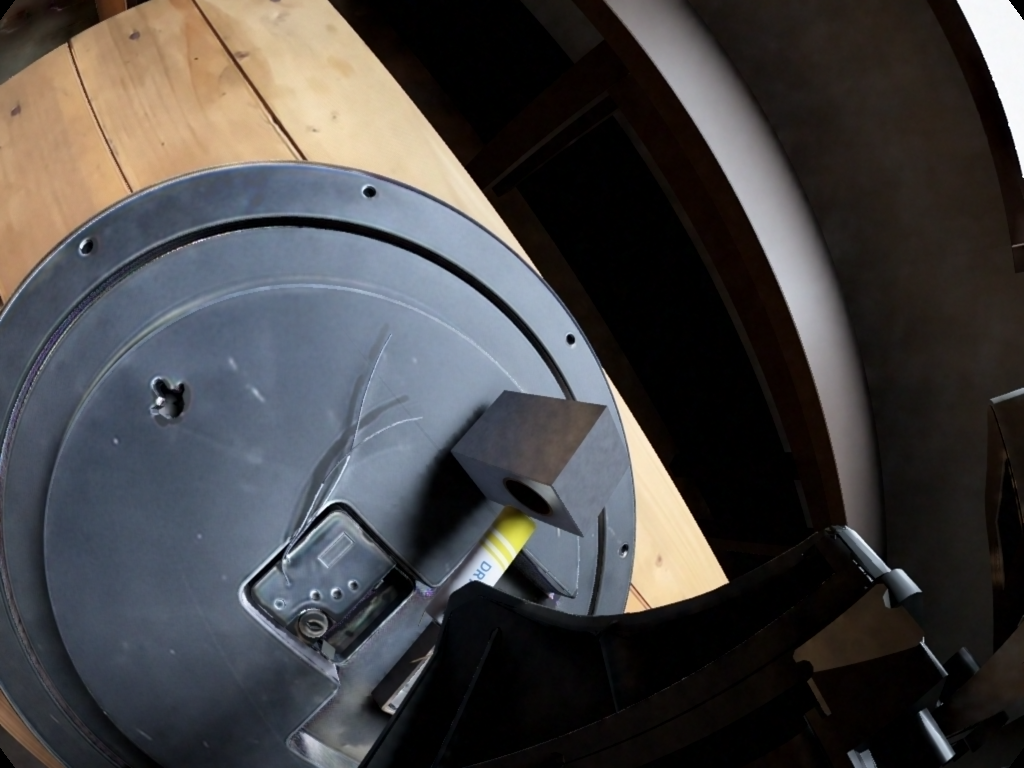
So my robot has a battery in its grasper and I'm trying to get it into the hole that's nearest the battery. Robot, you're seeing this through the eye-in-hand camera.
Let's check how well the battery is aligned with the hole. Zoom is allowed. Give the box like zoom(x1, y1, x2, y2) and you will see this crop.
zoom(440, 440, 610, 610)
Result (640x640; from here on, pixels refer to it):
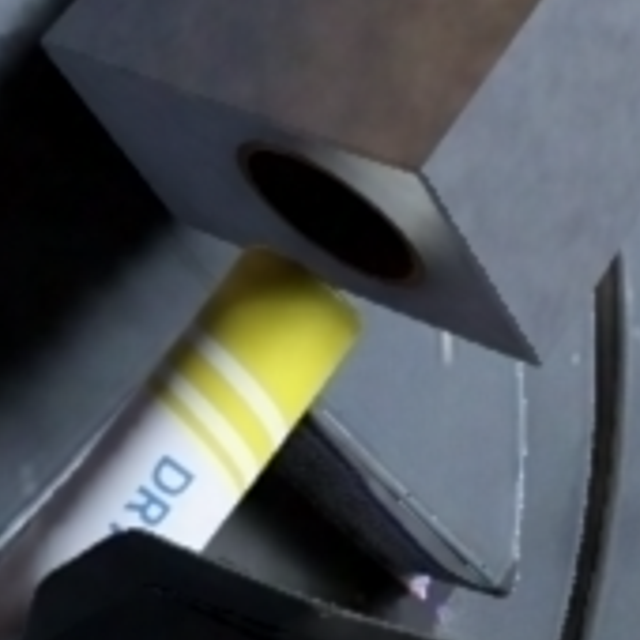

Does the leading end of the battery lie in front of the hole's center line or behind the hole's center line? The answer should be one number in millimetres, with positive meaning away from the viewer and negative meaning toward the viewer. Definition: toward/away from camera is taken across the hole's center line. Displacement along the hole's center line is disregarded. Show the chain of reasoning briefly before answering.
Leading end at (308, 282), hole at (329, 216)
Gap along the axis ≈ 5.8 mm
Pushed straight in, it lands at (342, 237)
Its miss has a component of 9.2 px away from the viewer
Scale that way ≈ 3.11 px/mm
Offset = 9.2 / 3.11 = 3.0 mm
Final answer: 3.0

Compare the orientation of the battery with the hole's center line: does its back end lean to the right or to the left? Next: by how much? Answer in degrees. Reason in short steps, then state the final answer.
Leading end at (308, 282)
20 mm back along its center line: (186, 445)
If it were straight, that would be at (185, 442)
The difference has a component of 2.5 px to the right
At about 10.57 px/mm, that's 2.5 / 10.57 = 0.2 mm
Its back end leans asin(0.2 / 20) = 1° that way, so its leading end points to the left
Final answer: 1° right

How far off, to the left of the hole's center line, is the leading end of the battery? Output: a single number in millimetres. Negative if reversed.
-2.2

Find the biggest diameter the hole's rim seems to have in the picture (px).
201

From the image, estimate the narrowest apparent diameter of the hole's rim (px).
62

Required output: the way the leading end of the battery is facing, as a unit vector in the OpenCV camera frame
[0.58, -0.69, 0.43]

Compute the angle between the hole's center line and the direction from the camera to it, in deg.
72

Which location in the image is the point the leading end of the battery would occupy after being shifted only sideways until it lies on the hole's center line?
(294, 262)
